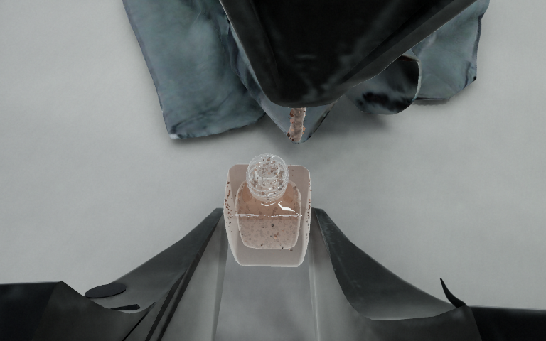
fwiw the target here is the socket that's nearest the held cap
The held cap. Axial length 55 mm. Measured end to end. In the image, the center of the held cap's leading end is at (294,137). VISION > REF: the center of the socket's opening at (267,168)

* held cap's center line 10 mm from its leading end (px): (296,115)
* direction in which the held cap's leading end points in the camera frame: [-0.01, 0.46, 0.89]
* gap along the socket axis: 7.2 mm
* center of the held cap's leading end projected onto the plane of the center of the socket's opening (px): (292,154)
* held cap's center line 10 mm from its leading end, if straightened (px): (296,110)

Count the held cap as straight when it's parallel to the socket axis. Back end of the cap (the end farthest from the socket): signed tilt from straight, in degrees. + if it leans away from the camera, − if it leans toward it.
-8°

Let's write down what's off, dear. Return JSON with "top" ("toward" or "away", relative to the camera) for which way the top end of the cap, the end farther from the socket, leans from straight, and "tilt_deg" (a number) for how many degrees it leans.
{"top": "toward", "tilt_deg": 8}

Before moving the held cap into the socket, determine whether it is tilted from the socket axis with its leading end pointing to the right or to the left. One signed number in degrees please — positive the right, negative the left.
-1

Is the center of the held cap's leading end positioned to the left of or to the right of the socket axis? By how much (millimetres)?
7.0 mm right

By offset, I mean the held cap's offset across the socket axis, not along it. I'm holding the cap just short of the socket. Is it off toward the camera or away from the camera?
It's off away from the camera.

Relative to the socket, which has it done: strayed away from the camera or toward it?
away
